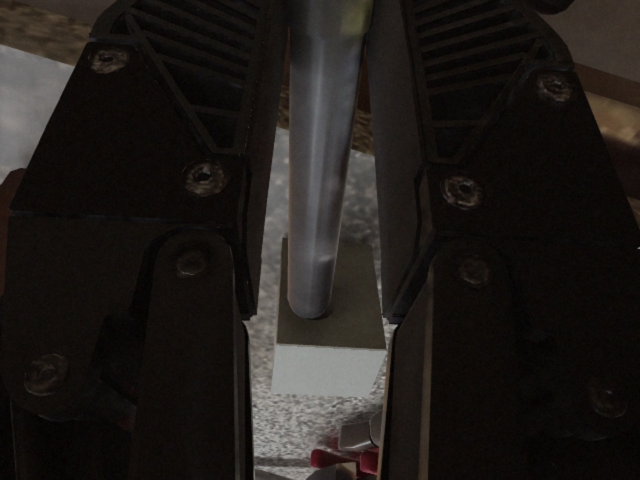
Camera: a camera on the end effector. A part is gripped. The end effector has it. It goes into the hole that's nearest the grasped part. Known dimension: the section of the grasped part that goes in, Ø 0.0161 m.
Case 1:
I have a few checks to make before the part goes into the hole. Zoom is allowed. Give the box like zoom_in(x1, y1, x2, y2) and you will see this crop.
zoom_in(180, 160, 400, 380)
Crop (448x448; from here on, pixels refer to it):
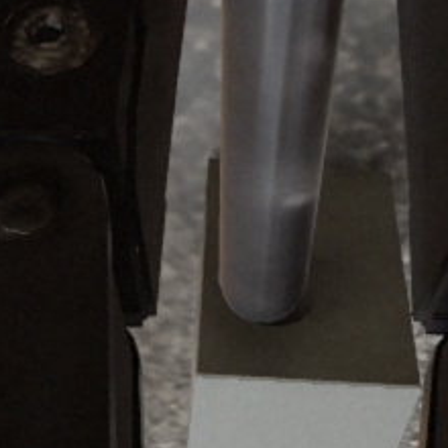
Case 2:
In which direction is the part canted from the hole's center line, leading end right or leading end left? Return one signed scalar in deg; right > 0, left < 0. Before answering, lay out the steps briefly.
Leading end at (262, 291)
50 mm back along its center line: (277, 78)
If it were straight, that would be at (300, 76)
The difference has a component of 21.4 px left
At about 6.9 px/mm, that's 21.4 / 6.9 = 3.1 mm
Its back end leans asin(3.1 / 50) = 4° that way, so its leading end points right
Answer: 4
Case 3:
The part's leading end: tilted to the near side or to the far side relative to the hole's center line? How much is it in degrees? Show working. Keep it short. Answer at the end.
If it were straight, the part would be seen about 39° from end-on
It's seen about 38° from end-on
Its back end leans 39 - 38 = 1° to the near side, so its leading end points to the far side
Answer: far side, 1 degree
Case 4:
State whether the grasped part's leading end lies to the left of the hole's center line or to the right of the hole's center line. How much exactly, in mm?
left, 1.7 mm
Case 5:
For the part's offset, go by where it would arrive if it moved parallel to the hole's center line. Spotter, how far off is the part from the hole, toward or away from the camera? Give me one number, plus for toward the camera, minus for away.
+6.6 mm
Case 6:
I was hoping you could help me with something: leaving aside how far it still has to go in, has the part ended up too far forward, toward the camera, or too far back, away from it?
forward
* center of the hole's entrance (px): (272, 288)
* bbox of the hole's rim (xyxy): [226, 252, 317, 325]
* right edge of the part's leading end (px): (302, 297)
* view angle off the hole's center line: 39 degrees
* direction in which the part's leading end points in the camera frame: [-0.06, 0.71, 0.70]
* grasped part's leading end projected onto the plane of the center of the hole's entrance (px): (258, 313)
